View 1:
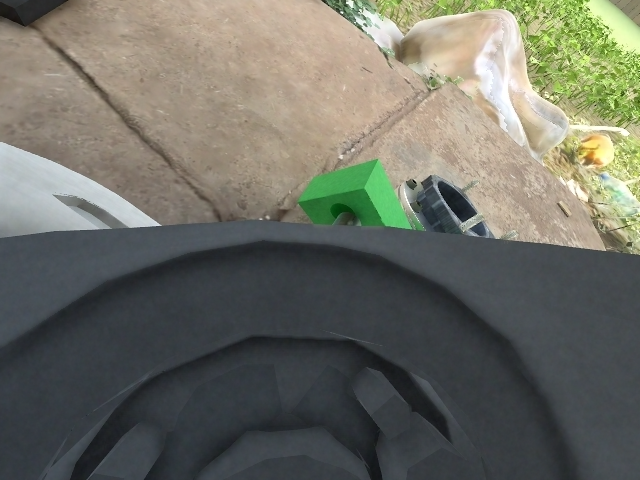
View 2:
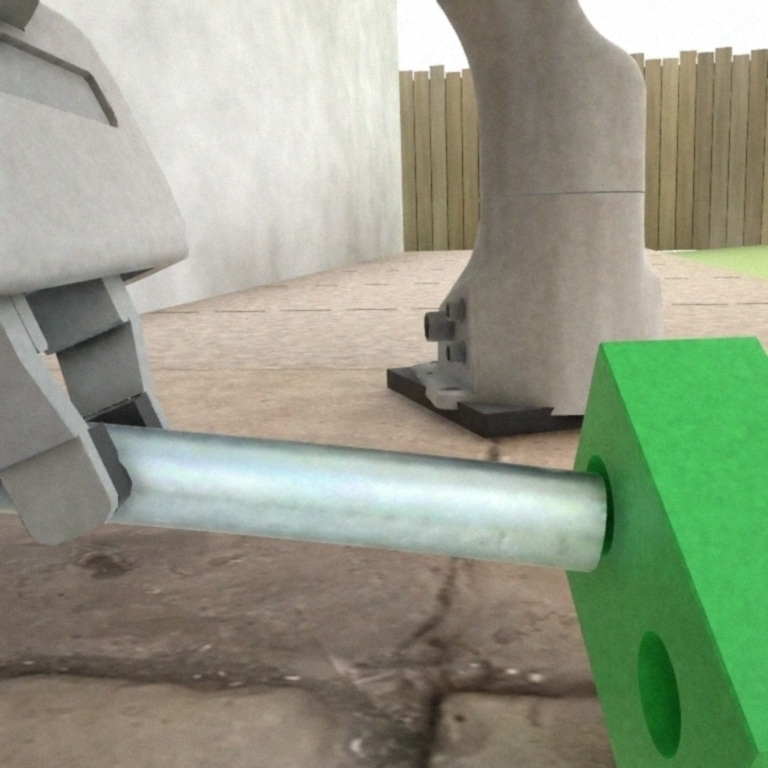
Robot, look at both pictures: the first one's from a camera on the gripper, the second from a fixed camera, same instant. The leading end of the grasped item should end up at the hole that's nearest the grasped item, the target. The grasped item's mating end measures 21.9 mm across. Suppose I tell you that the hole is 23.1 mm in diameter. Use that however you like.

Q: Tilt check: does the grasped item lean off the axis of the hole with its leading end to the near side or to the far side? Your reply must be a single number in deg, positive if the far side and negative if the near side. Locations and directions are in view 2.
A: -3
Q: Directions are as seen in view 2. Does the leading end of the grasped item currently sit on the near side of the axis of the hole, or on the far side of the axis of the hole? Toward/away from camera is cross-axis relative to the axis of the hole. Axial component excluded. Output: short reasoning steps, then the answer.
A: View 2: leading end at (596, 522), hole at (598, 505)
View 1: leading end at (349, 222), hole at (342, 213)
Let g be the gap along the axis, d the offset away from view 2's camera, and s the offset downward in view 2
s ≈ 3.8 mm
In view 2 it looks 0.8 mm out along the axis: 0.96 g + 0.27 d = 0.8
In view 1 it looks 8.4 mm across the axis (right is positive): -0.99 d + 0.16 s = 8.4
Solving: g = 3.0 mm, d = -7.9 mm
So: Near side
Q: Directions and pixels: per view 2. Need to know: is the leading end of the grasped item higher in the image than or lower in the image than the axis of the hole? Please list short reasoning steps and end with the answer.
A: Leading end at (596, 522), hole at (598, 505)
Gap along the axis ≈ 3.0 mm
Pushed straight in, it lands at (610, 521)
Its miss has a component of 17.2 px toward the bottom of the picture
Scale that way ≈ 4.54 px/mm
Offset = 17.2 / 4.54 = 3.8 mm
So: Lower
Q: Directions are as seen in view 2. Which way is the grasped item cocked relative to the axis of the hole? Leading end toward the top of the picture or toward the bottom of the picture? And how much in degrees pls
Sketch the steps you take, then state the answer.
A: Leading end at (596, 522)
50 mm back along its center line: (368, 499)
If it were straight, that would be at (367, 533)
The difference has a component of 34.0 px toward the top of the picture
At about 4.65 px/mm, that's 34.0 / 4.65 = 7.3 mm
Its tail end leans asin(7.3 / 50) = 8° that way, so its leading end points toward the bottom of the picture
So: Down, 8 deg
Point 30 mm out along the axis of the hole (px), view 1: (328, 240)
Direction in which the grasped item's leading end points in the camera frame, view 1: [0.44, -0.65, 0.62]
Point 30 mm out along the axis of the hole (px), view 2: (467, 511)
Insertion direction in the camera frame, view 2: [1.00, -0.04, 0.05]
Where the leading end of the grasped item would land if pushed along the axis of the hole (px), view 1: (350, 219)
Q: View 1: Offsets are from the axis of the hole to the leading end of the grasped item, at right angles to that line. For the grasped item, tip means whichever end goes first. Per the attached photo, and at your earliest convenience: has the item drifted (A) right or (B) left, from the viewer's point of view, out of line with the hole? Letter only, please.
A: A
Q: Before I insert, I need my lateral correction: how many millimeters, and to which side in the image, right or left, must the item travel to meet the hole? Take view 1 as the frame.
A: 8.3 mm, left
